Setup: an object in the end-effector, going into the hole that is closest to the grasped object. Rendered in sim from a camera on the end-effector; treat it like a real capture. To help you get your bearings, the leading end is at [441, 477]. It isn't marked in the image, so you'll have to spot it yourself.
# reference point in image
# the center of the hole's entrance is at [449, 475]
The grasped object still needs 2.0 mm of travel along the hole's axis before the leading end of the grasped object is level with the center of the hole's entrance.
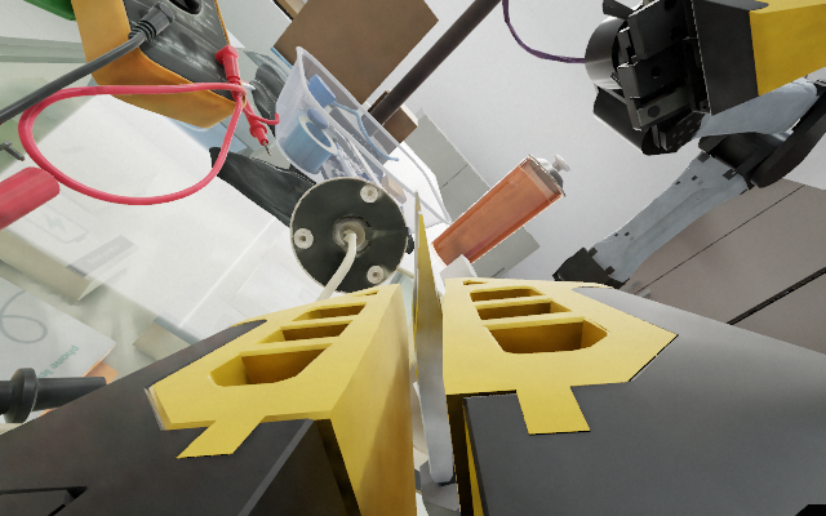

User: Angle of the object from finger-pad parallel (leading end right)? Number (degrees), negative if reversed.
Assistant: -2
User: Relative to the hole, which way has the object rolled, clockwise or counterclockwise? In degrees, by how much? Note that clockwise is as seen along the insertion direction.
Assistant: clockwise, 2 degrees
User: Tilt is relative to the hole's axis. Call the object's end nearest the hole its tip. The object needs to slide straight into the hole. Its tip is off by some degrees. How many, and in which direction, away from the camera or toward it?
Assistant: 7 degrees, away from the camera.
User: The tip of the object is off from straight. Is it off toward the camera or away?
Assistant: away
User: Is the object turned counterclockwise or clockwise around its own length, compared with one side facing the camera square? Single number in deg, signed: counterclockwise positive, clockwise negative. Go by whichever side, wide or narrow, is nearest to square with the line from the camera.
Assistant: +2
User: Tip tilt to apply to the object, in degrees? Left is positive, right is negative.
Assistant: -9°
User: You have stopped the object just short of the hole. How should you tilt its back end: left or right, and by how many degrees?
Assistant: Left, 9°
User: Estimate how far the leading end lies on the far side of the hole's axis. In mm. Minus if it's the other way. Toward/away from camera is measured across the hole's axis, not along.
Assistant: -1.0
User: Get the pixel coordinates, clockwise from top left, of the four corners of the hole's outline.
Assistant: [434, 470], [462, 463], [465, 480], [436, 487]
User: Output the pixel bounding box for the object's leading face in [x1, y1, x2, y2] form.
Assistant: [431, 471, 452, 482]
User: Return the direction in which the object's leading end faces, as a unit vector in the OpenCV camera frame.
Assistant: [0.09, 0.87, 0.48]
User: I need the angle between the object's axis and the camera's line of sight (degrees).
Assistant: 29 degrees
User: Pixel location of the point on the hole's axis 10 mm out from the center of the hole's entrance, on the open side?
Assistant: [441, 453]
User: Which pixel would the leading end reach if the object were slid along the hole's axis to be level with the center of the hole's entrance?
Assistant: [443, 481]
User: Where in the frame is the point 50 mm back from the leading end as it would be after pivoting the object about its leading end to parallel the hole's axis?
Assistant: [391, 342]
